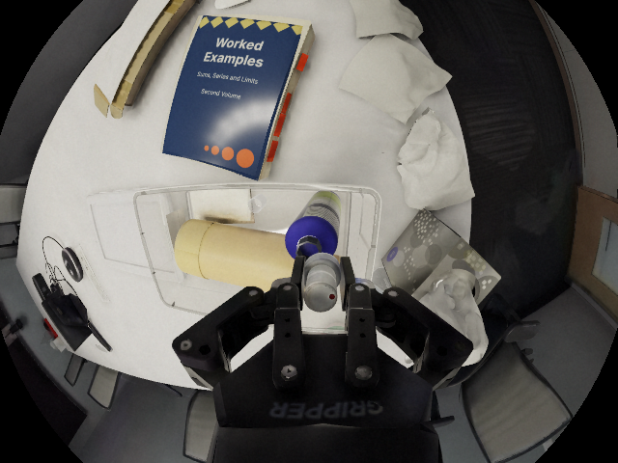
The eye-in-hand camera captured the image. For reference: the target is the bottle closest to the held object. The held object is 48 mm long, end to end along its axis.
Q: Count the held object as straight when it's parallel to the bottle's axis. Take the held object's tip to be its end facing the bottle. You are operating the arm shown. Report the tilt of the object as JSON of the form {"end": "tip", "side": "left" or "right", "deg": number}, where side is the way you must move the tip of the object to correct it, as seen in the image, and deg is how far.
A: {"end": "tip", "side": "right", "deg": 2}
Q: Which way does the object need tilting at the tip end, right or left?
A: Right
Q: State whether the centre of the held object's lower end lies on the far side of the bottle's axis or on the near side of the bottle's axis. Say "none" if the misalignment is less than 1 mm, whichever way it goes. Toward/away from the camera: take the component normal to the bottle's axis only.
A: Near side
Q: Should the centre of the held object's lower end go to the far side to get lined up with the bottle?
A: Yes
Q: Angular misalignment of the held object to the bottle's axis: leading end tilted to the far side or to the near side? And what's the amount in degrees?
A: 13° to the far side
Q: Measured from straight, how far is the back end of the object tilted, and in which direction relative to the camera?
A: 13°, toward the camera
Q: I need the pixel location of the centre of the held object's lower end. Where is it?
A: [322, 270]
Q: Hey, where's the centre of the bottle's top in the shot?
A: [308, 252]
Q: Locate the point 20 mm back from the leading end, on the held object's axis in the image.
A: [322, 279]
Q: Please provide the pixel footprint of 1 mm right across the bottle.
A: 1.1
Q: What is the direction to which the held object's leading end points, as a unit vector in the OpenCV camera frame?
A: [0.04, -0.16, 0.99]
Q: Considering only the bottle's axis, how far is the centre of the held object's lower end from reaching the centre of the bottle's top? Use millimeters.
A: 29.5 mm
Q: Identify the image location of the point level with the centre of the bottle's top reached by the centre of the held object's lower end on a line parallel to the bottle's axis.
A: [323, 252]
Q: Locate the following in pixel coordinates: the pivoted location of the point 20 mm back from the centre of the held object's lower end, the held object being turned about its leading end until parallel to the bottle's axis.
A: [320, 285]
